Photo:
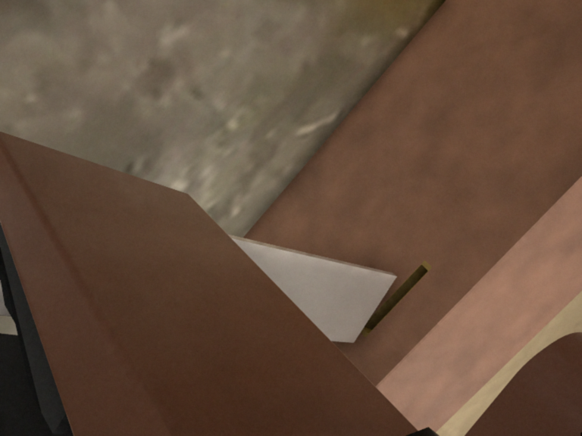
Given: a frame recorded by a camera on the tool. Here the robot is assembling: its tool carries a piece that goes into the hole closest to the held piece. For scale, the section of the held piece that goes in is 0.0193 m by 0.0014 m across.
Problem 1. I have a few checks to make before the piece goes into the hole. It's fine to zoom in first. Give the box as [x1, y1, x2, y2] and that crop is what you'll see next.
[260, 196, 500, 436]
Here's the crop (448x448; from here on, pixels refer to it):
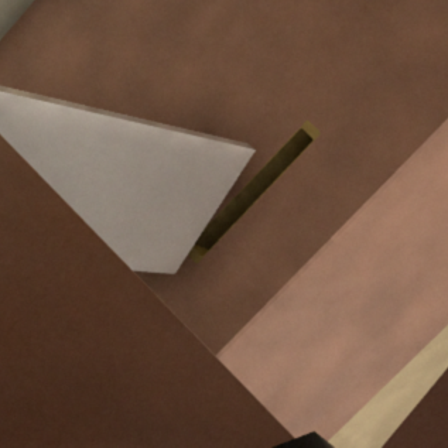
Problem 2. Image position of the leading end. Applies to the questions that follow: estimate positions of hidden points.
[212, 210]
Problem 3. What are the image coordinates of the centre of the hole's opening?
[251, 192]
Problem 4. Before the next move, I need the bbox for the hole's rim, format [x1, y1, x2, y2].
[191, 127, 313, 257]
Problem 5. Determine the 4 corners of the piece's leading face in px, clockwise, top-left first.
[250, 144], [258, 151], [176, 273], [168, 266]
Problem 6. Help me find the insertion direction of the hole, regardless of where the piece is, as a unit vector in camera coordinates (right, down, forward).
[0.63, 0.36, 0.69]
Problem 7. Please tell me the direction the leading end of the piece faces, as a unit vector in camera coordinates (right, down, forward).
[0.65, 0.21, 0.73]
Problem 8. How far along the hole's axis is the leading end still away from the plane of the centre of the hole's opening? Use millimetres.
7 mm
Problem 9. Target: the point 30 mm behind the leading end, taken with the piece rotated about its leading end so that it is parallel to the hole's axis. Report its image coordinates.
[53, 134]
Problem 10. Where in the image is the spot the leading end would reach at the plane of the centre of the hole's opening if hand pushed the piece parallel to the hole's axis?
[243, 224]
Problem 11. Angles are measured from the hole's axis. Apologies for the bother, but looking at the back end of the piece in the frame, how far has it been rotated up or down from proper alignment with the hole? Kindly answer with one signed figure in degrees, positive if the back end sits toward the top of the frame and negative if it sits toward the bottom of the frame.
-8°
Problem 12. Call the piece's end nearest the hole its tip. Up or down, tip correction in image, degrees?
Down 8°
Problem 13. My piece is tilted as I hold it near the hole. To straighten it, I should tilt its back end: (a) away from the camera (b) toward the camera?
a
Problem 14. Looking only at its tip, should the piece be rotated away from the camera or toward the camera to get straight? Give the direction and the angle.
Toward the camera, 3°
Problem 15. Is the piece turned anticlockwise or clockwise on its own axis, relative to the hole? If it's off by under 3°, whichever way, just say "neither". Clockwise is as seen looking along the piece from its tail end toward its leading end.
Anticlockwise
